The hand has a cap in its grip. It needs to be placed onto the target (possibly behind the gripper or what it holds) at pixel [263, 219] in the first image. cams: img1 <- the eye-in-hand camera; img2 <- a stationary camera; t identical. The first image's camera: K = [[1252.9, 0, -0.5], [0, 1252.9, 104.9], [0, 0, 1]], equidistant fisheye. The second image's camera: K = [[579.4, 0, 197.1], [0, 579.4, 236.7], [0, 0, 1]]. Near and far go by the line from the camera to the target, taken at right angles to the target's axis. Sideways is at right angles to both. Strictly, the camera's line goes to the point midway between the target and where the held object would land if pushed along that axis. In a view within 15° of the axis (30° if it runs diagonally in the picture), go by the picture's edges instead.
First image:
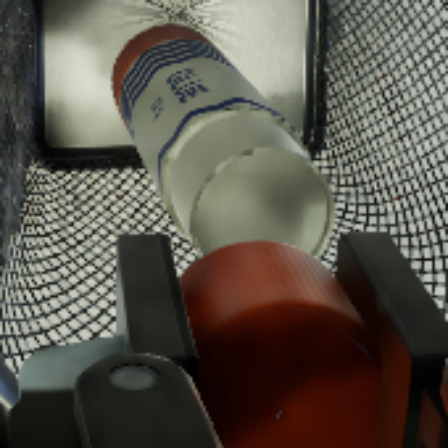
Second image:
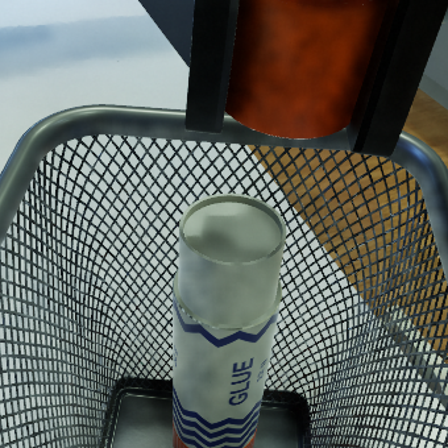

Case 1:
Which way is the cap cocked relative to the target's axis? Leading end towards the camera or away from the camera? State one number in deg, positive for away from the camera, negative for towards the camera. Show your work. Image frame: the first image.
If it were straight, the cap would be seen about 27° from end-on
It's seen about 24° from end-on
Its back end leans 27 - 24 = 3° towards the camera, so its leading end points away from the camera
Answer: +3
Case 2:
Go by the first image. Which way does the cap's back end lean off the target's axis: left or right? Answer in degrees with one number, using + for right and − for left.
-1
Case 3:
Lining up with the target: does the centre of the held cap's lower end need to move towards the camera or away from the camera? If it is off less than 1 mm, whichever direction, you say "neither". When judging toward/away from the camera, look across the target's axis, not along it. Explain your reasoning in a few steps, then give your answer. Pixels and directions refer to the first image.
The first image: leading end at (252, 334), target at (263, 219)
The second image: leading end at (285, 97), target at (232, 226)
Let g be the gap along the axis, d the offset away from the first image's camera, and s the offset to the right in the first image
s ≈ -9.8 mm
In the first image it looks 12.1 mm out along the axis: 0.39 g + 0.92 d + 0.06 s = 12.1
In the second image it looks 25.7 mm out along the axis: 0.74 g + 0.57 d - 0.35 s = 25.7
Solving: g = 28.9 mm, d = 1.5 mm
Answer: towards
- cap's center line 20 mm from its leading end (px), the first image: (278, 395)
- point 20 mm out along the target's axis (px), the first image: (294, 265)
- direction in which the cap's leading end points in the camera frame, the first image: [0.03, -0.20, 0.98]
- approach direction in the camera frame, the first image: [-0.02, -0.24, 0.97]
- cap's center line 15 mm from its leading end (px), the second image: (301, 22)
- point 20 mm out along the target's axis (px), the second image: (240, 151)
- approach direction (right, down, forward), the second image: [-0.03, 0.72, 0.69]
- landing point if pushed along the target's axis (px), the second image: (268, 210)
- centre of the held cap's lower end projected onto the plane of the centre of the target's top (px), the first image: (214, 259)
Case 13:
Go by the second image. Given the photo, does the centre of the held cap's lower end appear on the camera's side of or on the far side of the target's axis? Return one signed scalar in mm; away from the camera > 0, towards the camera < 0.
+6.7
